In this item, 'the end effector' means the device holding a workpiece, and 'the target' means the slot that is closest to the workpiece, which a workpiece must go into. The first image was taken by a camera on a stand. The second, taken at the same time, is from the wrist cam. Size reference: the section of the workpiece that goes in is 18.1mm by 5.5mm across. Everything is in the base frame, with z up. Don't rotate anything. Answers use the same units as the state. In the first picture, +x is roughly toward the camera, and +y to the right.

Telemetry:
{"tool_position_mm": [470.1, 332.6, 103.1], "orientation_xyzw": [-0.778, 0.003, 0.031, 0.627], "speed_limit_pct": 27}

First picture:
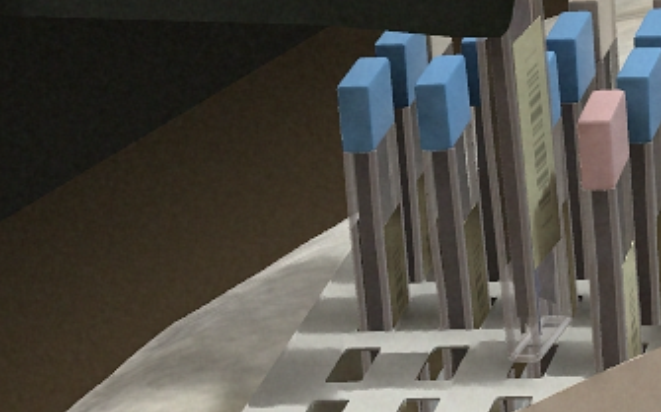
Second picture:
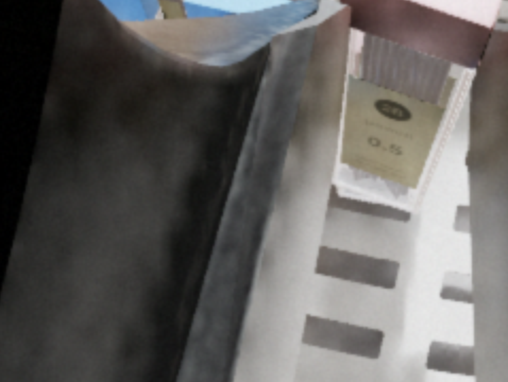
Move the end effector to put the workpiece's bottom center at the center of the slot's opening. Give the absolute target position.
[468.4, 330.9, 99.5]
